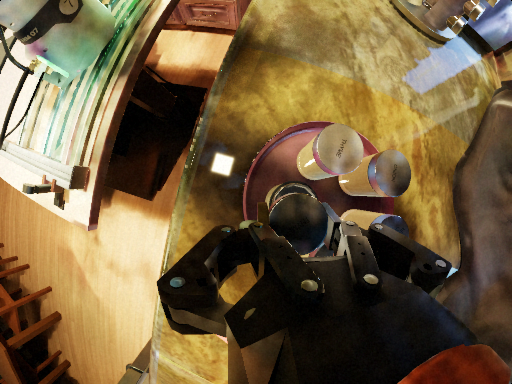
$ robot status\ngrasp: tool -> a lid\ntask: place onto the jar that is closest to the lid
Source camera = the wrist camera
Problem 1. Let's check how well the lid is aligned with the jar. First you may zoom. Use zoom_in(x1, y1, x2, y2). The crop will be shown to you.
zoom_in(230, 130, 370, 270)
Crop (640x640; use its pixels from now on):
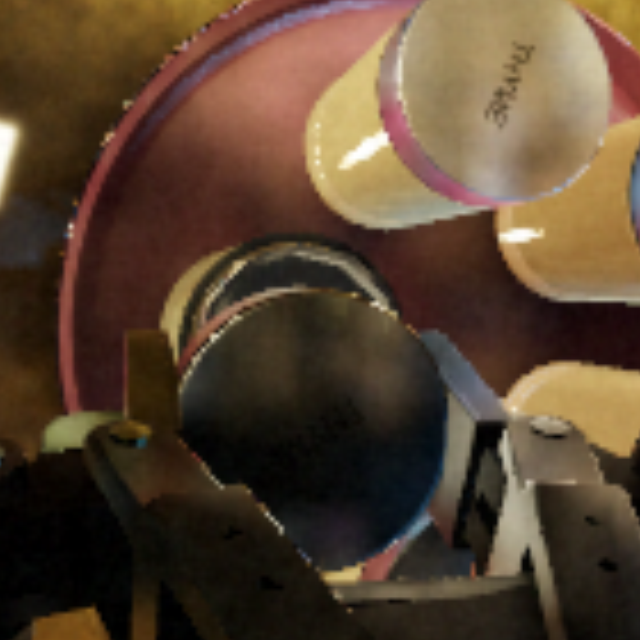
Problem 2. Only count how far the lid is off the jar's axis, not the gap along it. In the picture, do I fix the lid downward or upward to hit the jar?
Fix it upward in the picture.
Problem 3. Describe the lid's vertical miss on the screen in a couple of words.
Too far down
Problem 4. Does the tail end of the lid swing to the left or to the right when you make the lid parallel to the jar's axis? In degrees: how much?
0°
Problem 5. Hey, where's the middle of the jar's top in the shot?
[305, 353]
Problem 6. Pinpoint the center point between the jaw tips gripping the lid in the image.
[280, 381]
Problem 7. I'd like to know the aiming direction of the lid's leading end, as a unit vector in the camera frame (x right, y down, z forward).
[-0.01, -0.01, 1.00]
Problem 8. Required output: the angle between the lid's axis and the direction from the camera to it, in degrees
14°
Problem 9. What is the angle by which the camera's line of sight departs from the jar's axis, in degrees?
11°
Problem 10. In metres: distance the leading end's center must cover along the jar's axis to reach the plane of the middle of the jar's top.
Hard to tell from nearly end-on: probably 0.0000 to 0.0180 m. A look from the side would settle it.
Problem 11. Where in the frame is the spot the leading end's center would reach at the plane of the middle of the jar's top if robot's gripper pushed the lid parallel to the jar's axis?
[282, 412]
